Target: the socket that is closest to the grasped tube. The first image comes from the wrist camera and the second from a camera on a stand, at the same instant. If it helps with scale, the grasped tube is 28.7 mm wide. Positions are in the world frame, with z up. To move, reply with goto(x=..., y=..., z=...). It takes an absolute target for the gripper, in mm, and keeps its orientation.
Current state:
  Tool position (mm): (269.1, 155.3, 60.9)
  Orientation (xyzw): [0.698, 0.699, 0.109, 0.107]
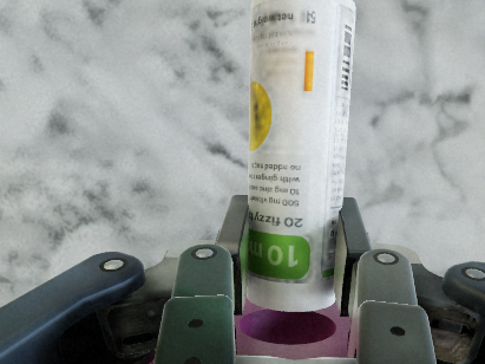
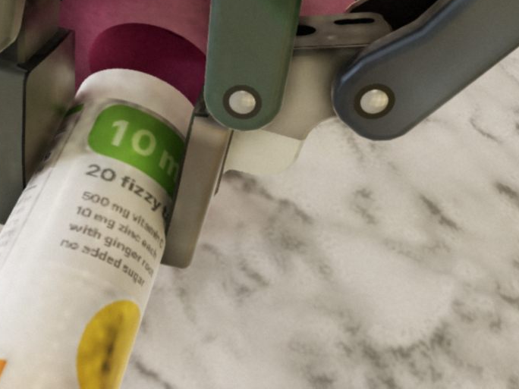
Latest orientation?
[0.698, 0.699, 0.109, 0.107]
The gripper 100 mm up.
goto(x=269.1, y=155.3, z=160.9)
